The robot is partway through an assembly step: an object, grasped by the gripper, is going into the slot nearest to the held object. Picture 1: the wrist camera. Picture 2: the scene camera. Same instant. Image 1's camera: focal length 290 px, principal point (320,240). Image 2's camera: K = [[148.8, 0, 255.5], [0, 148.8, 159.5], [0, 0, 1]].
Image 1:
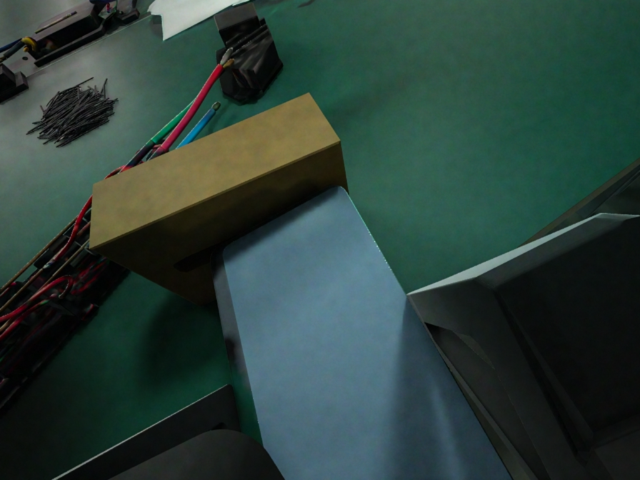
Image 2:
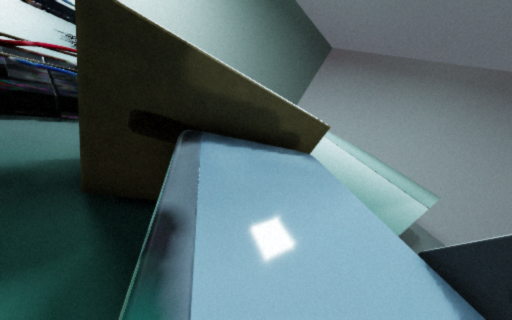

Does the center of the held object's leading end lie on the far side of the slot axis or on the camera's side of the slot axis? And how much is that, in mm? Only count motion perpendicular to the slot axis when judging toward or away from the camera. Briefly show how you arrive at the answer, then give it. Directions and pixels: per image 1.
Image 1: leading end at (273,218), slot at (247,238)
Image 2: leading end at (254,146), slot at (221,146)
Let g be the gap along the axis, d the offset away from image 1's camera, and s the offset to the right in image 1
s ≈ 15.9 mm
In image 1 it looks -5.9 mm out along the axis: 0.81 g + 0.59 d - 0.04 s = -5.9
In image 2 it looks 18.4 mm across the axis (right is positive): -0.63 d + 0.78 s = 18.4
Solving: g = 0.4 mm, d = -9.5 mm
Answer: Camera's side, 9.5 mm
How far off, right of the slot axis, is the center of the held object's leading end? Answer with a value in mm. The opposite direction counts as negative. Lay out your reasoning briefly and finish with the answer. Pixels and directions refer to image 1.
Leading end at (273,218), slot at (247,238)
Gap along the axis ≈ 0.5 mm
Pushed straight in, it lands at (273,218)
Its miss has a component of 30.8 px right
Scale that way ≈ 1.95 px/mm
Offset = 30.8 / 1.95 = 15.8 mm
Answer: 15.8
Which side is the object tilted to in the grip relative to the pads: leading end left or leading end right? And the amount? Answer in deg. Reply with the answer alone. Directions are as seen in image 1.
Right, 1°
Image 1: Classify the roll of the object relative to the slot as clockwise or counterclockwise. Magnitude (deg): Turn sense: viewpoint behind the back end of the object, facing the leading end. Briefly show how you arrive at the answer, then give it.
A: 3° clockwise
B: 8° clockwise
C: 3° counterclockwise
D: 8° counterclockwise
Across its leading end, its midline runs from (215,250) to (334,185)
Matched to the slot, that would run from (210,246) to (336,191)
So it's rolled about 8° counterclockwise
Answer: D
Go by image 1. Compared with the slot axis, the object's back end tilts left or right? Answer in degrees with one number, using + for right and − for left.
0
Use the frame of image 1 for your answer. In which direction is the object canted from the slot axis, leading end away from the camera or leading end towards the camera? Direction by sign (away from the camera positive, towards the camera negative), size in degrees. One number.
1
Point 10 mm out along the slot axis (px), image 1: (252,253)
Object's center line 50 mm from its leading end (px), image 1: (305,306)
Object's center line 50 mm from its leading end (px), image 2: (294,222)
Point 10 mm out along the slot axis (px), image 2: (222,156)
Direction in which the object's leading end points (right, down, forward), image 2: [-0.26, -0.56, 0.79]
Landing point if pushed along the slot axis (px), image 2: (253,146)
